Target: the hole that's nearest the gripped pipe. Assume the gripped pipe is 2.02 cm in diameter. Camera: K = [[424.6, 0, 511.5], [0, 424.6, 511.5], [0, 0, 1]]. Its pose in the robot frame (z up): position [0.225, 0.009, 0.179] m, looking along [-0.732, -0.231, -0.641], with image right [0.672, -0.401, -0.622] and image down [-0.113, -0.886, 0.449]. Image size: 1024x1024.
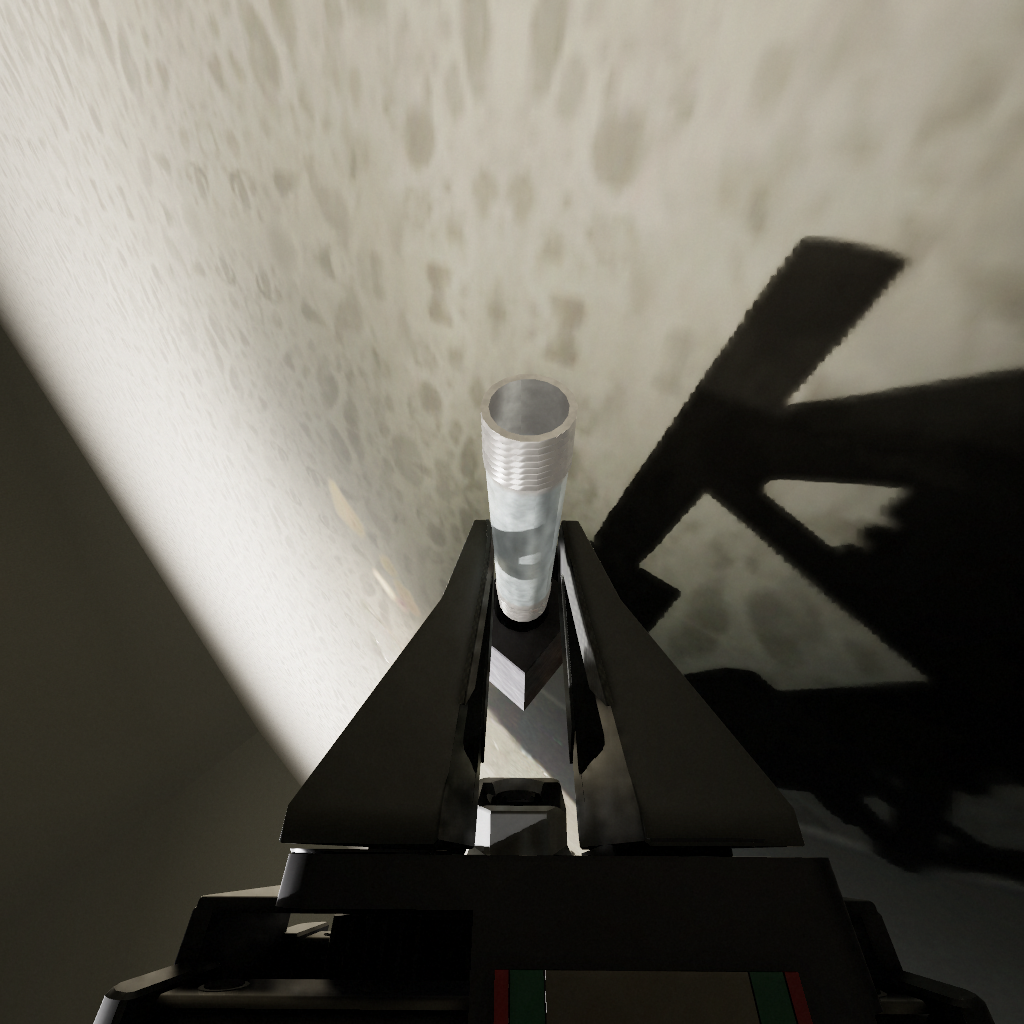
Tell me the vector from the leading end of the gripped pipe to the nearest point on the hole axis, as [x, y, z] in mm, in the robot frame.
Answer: [0.2, -0.6, 1.6]
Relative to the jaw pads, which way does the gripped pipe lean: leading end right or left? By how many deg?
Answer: 0°
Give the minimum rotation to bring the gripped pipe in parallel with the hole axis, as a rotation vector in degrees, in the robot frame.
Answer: [-4, 2, 4]
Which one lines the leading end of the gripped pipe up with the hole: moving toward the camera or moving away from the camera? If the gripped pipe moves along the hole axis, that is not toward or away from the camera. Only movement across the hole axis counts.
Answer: Toward
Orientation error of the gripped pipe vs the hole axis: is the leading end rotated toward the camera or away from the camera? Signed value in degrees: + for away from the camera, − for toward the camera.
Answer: 6
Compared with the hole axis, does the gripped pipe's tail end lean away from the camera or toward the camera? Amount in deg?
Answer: Toward, 6°
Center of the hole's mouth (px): (521, 605)
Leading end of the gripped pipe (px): (523, 598)
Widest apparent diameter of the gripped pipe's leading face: 48 px
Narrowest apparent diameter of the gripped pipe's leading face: 46 px
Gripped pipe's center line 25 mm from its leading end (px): (523, 570)
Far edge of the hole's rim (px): (522, 581)
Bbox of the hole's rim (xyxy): [494, 581, 549, 631]
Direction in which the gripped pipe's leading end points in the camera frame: [0.01, 0.55, 0.84]
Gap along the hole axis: 3 mm
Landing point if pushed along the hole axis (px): (523, 601)
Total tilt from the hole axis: 6°
